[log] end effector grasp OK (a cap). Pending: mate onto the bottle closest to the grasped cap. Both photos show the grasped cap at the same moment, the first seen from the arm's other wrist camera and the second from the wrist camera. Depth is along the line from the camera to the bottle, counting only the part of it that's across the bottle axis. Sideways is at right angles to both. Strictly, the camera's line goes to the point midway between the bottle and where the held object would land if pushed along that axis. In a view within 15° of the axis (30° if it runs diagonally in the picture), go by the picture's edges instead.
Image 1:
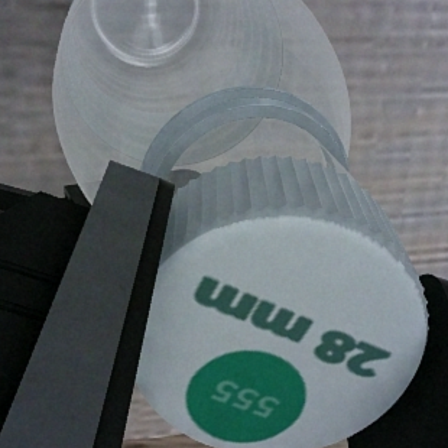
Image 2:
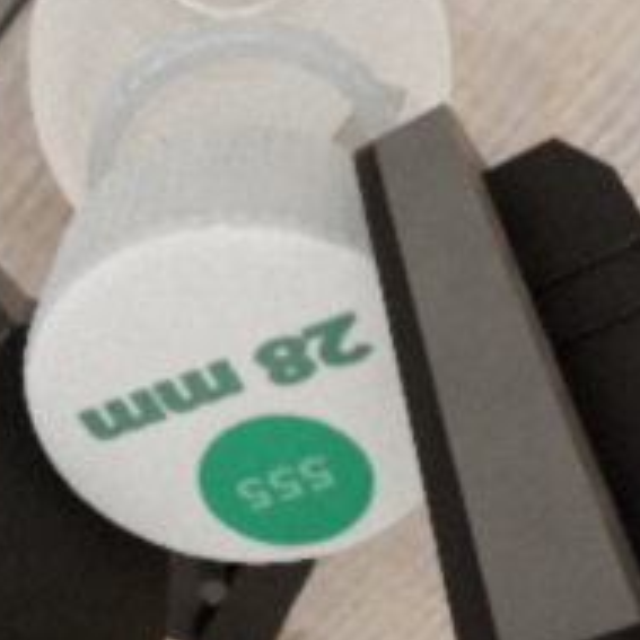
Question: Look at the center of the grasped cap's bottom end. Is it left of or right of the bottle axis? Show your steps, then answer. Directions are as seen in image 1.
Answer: Leading end at (267, 278), bottle at (273, 247)
Gap along the axis ≈ 5.2 mm
Pushed straight on, it lands at (257, 256)
Its miss has a component of 18.7 px left
Scale that way ≈ 8.03 px/mm
Offset = 18.7 / 8.03 = 2.3 mm
=> left

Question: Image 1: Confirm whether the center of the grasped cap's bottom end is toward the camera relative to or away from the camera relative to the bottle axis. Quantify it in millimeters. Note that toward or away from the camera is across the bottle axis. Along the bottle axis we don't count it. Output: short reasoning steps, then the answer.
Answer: Image 1: leading end at (267, 278), bottle at (273, 247)
Image 2: leading end at (249, 297), bottle at (252, 243)
Let g be the gap along the axis, d the offset away from image 1's camera, and s the offset to the right in image 1
s ≈ -2.3 mm
In image 1 it looks 2.8 mm out along the axis: 0.53 g + 0.85 d + 0.02 s = 2.8
In image 2 it looks -0.5 mm across the axis (right is positive): 0.97 d + 0.23 s = -0.5
Solving: g = 5.3 mm, d = 0.0 mm
=> 0.0 mm

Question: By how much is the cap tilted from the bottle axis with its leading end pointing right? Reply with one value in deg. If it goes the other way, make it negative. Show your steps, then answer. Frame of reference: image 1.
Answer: Leading end at (267, 278)
10 mm back along its center line: (277, 330)
If it were straight, that would be at (291, 327)
The difference has a component of 14.3 px left
At about 9.73 px/mm, that's 14.3 / 9.73 = 1.5 mm
Its back end leans asin(1.5 / 10) = 9° that way, so its leading end points right
=> +9

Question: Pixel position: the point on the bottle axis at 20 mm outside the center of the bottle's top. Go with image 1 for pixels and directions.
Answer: (327, 345)

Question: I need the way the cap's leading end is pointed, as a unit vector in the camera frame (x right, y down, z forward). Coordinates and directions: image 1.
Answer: [-0.04, -0.44, 0.89]

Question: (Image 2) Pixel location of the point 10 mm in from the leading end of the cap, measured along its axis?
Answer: (241, 381)

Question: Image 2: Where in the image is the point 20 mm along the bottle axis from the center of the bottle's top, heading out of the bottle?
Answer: (259, 373)

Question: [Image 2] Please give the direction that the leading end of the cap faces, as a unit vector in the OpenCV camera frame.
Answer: [0.08, -0.44, 0.89]

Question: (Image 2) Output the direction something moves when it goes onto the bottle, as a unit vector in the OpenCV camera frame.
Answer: [0.01, -0.31, 0.95]

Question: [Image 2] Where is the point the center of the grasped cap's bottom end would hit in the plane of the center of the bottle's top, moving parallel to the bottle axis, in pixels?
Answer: (248, 268)

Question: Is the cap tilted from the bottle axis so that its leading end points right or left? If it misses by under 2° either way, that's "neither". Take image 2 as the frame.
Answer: right

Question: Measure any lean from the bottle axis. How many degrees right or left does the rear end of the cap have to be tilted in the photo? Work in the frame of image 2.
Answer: 5° right.
